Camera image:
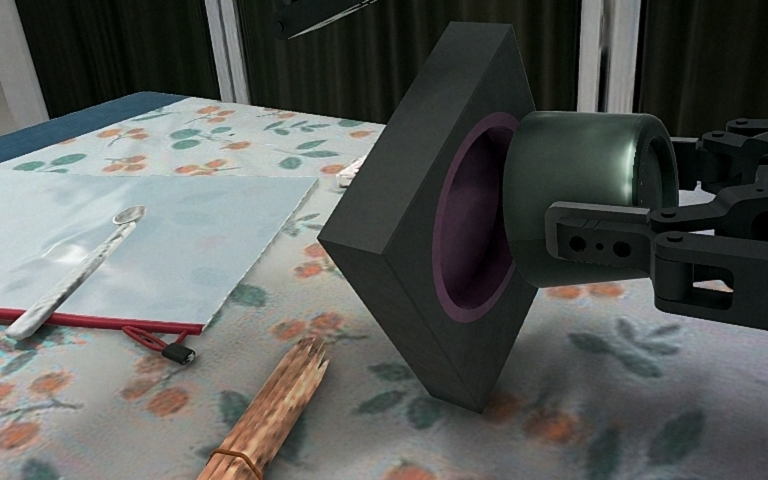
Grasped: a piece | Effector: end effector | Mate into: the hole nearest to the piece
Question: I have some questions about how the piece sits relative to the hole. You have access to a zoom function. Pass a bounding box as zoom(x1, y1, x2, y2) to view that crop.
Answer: zoom(360, 0, 730, 370)
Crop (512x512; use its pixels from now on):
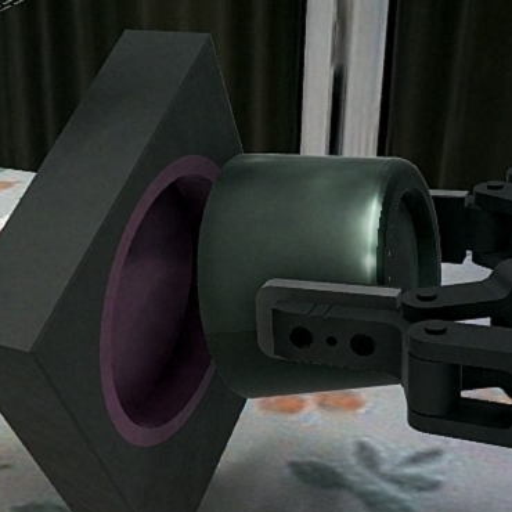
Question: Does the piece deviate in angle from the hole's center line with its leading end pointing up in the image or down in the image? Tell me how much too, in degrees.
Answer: 11 degrees down
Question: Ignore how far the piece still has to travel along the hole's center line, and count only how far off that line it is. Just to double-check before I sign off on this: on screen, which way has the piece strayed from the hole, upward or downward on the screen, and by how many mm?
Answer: Upward, 13 mm
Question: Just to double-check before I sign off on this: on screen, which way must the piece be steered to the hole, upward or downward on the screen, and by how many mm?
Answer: Downward, 13 mm
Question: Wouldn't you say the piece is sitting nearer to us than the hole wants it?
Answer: No
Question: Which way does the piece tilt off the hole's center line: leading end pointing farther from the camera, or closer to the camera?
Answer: farther
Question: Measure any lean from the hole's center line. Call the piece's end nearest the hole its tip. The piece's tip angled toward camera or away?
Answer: away
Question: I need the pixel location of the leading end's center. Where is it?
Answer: (252, 276)
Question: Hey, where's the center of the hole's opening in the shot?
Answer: (176, 303)
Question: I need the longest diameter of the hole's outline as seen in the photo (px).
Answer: 259
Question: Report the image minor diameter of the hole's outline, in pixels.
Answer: 111
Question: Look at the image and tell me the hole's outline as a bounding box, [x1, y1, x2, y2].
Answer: [110, 174, 232, 428]
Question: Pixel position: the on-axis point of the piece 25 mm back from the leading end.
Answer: (329, 273)
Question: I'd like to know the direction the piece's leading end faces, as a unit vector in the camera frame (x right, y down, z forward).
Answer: [-0.81, 0.00, 0.59]
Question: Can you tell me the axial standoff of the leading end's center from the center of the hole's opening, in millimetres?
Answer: 14
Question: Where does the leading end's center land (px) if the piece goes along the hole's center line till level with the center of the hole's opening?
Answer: (213, 269)
